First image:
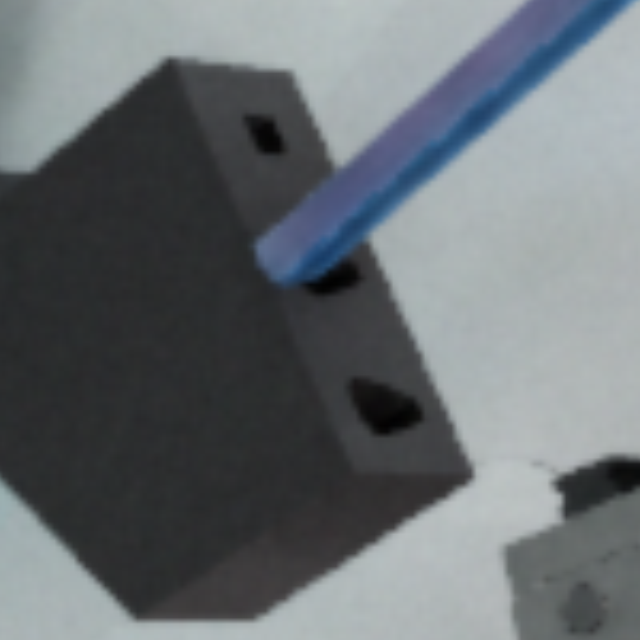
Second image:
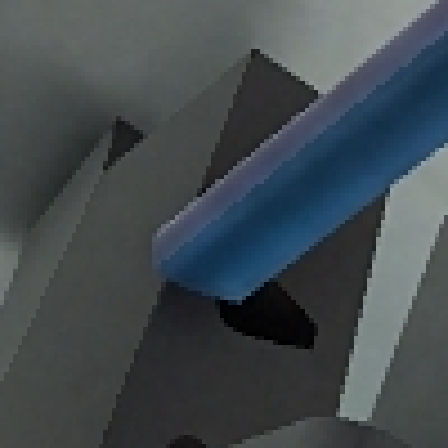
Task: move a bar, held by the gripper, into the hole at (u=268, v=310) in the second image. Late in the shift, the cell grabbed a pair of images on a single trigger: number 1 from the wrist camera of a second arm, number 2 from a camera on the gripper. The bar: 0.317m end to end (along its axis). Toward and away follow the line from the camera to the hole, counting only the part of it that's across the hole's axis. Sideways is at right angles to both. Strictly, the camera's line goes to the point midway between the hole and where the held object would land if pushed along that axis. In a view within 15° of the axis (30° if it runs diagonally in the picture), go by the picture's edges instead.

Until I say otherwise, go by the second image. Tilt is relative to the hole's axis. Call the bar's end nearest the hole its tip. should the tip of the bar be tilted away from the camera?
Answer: yes
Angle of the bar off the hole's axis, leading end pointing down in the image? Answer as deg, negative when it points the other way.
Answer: 2
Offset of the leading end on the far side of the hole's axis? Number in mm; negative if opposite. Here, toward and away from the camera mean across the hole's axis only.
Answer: -7.8
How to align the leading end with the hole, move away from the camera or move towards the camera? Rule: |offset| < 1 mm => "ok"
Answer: Away
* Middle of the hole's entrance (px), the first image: [325, 269]
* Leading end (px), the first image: [288, 265]
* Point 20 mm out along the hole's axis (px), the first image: [436, 186]
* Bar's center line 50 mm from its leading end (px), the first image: [570, 16]
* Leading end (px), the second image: [198, 267]
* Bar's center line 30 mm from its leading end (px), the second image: [362, 136]
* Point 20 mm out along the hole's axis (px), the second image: [369, 242]
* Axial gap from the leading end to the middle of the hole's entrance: 2.3 mm
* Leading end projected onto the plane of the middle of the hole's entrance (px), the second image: [187, 275]
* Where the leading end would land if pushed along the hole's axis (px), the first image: [276, 274]
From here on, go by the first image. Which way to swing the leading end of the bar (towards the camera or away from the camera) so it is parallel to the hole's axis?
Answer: Away
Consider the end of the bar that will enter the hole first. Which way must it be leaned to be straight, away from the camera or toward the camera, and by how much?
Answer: Away from the camera, 3°
